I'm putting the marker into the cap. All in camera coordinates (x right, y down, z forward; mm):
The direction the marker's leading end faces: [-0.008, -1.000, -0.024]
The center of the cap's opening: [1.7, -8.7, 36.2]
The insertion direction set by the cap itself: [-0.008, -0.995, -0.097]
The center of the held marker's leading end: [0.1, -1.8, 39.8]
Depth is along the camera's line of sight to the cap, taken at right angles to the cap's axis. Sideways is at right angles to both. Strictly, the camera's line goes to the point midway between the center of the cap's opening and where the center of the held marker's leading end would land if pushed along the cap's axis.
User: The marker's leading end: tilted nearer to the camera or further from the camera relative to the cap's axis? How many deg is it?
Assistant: 4° further
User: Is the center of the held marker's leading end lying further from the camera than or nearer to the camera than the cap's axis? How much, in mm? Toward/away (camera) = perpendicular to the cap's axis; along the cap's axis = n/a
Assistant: 2.9 mm further
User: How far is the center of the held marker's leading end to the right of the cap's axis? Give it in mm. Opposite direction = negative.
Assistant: -1.7
